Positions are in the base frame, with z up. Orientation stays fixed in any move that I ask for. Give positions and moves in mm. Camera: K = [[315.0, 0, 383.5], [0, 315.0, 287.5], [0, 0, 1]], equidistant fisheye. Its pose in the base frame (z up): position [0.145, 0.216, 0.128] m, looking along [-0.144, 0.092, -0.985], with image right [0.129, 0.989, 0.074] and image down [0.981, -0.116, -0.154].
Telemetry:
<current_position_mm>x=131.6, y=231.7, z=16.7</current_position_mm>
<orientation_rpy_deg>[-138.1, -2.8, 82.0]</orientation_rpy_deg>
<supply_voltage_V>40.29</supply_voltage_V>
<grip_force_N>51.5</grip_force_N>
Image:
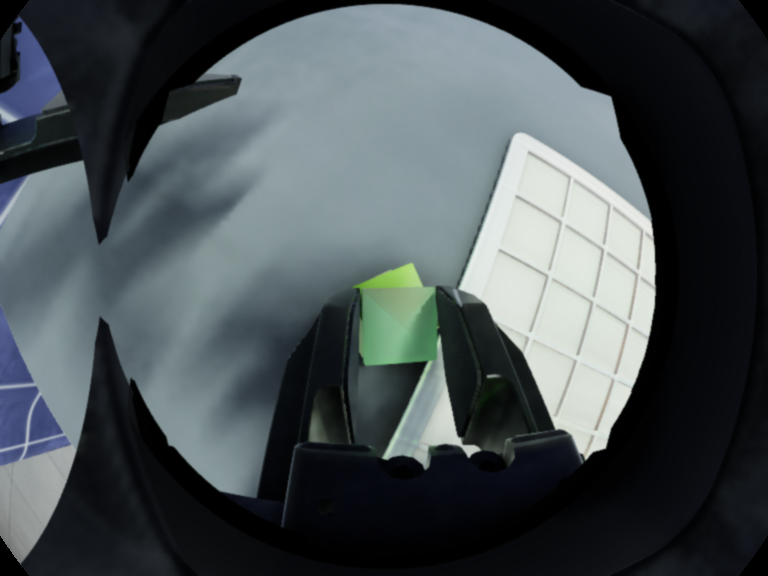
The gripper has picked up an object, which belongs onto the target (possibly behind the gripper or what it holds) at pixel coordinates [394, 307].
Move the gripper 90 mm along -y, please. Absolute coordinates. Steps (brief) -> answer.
Now at x=131.6, y=231.7, z=16.7
Move by x=0.0, y=-90.0, z=0.0
x: 131.6 + 0.0 = 131.6
y: 231.7 - 90.0 = 141.7
z: 16.7 + 0.0 = 16.7
Answer: x=131.6, y=141.7, z=16.7

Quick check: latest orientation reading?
[-138.1, -2.8, 82.0]

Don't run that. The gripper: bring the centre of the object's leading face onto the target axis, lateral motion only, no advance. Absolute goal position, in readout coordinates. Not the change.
x=124.7, y=231.5, z=16.7
